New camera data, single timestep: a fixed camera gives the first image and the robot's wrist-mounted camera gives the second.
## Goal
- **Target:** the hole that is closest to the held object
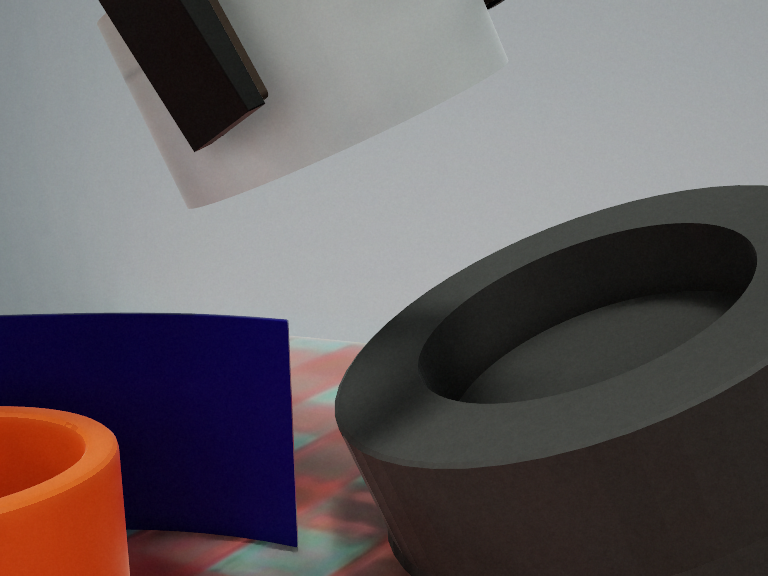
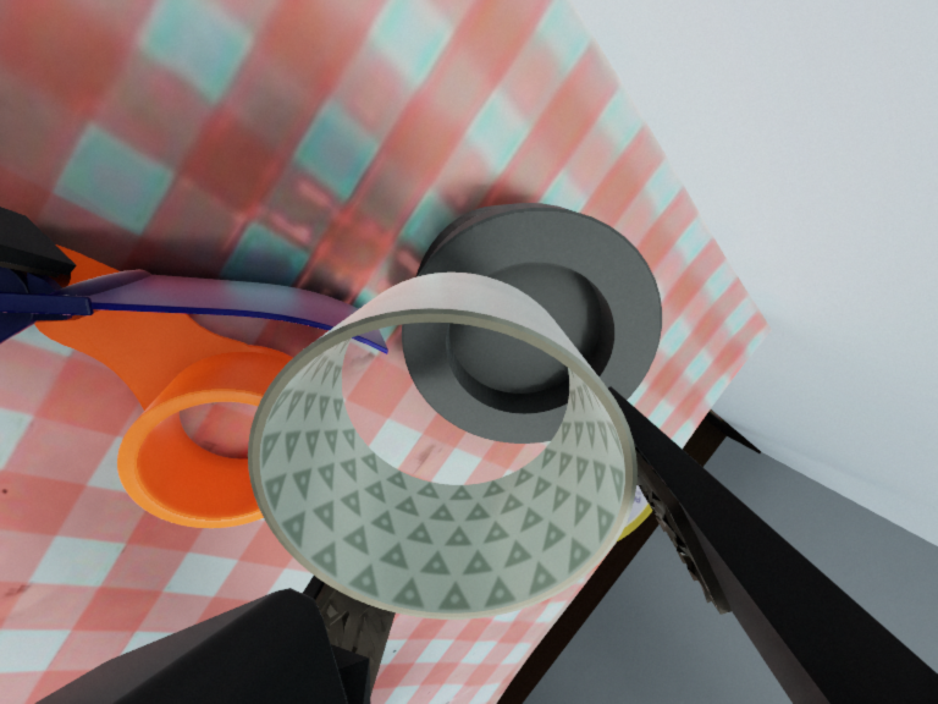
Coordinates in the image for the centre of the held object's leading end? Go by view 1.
(346, 132)

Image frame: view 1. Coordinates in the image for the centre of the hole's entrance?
(579, 305)

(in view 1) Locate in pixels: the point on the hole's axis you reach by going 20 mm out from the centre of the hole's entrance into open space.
(550, 231)

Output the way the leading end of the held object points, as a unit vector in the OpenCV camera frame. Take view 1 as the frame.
[0.41, 0.89, 0.21]

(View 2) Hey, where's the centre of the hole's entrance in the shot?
(529, 346)

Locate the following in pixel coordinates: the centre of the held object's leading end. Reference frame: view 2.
(454, 395)

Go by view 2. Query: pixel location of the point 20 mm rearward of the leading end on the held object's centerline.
(450, 429)

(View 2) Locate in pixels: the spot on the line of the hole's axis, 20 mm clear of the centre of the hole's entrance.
(535, 366)

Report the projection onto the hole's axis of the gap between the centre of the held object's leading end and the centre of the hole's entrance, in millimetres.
59

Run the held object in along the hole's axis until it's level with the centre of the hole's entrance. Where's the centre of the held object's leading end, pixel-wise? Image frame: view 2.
(462, 326)

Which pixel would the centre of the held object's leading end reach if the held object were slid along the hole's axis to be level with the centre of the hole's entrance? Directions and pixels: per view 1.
(443, 351)

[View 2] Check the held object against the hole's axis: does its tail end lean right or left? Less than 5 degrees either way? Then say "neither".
neither

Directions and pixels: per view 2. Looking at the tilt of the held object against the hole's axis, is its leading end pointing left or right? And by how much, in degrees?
1 degree left

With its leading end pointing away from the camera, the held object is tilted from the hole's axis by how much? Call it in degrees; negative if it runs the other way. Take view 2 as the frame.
6

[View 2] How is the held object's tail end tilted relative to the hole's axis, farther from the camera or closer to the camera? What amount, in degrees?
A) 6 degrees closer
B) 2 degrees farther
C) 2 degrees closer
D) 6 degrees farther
A

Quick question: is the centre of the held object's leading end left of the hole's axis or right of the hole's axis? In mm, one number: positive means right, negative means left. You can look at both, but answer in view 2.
-32

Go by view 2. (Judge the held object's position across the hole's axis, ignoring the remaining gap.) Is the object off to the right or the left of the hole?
It's off to the left.

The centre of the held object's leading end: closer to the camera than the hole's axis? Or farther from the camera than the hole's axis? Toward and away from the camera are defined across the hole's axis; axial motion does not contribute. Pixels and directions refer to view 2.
Closer

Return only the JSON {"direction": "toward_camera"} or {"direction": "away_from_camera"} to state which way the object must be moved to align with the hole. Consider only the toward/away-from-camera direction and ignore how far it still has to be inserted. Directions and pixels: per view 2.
{"direction": "away_from_camera"}
